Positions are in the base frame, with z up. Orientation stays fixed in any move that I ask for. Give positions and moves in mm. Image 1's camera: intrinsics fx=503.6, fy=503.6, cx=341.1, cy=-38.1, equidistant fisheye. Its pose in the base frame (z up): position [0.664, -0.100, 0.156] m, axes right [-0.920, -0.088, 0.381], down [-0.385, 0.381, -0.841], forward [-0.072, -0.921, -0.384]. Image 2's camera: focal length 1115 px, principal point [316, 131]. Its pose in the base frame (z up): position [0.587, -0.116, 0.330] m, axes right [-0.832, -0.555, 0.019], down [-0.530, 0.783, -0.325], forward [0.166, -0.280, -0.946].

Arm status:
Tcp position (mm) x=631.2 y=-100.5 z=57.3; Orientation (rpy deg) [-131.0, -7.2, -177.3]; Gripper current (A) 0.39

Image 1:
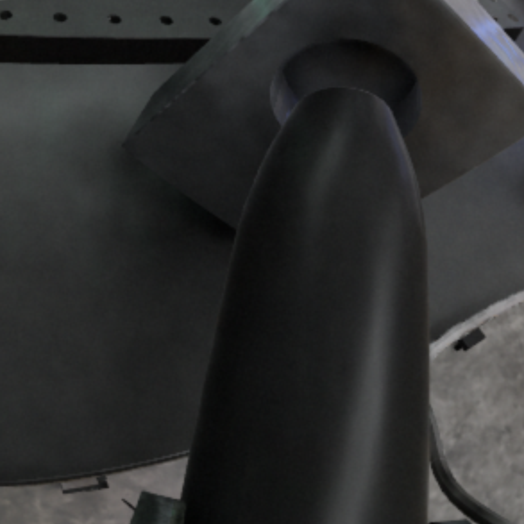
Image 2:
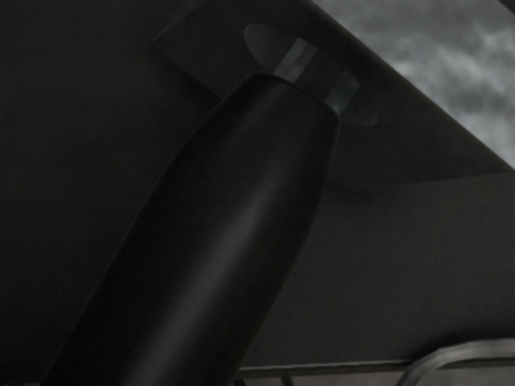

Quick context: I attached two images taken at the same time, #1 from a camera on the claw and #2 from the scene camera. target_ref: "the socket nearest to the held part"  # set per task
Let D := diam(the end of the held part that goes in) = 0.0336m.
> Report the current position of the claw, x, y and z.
x=631.2 y=-100.5 z=57.3
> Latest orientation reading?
[-131.0, -7.2, -177.3]
